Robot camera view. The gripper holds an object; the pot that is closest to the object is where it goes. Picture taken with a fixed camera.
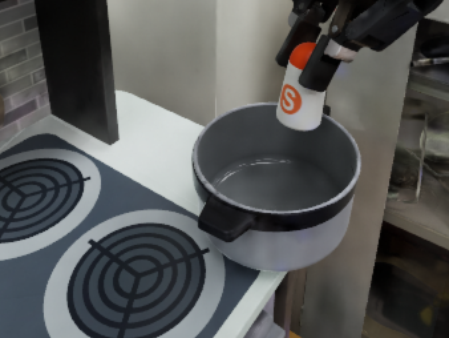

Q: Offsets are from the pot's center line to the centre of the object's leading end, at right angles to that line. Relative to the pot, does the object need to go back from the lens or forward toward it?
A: Forward toward the lens, 6.1 mm.
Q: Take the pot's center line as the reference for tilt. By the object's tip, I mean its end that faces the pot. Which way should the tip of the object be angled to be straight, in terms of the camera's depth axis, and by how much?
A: Away from the camera, 4.5°
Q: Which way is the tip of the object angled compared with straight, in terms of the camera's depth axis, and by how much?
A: Toward the camera, 4.5°
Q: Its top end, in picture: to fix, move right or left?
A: left
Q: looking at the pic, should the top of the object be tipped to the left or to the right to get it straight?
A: left
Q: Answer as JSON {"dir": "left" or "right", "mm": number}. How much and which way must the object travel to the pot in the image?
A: {"dir": "left", "mm": 14.2}
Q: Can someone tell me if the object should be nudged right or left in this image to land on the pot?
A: It should be nudged left.
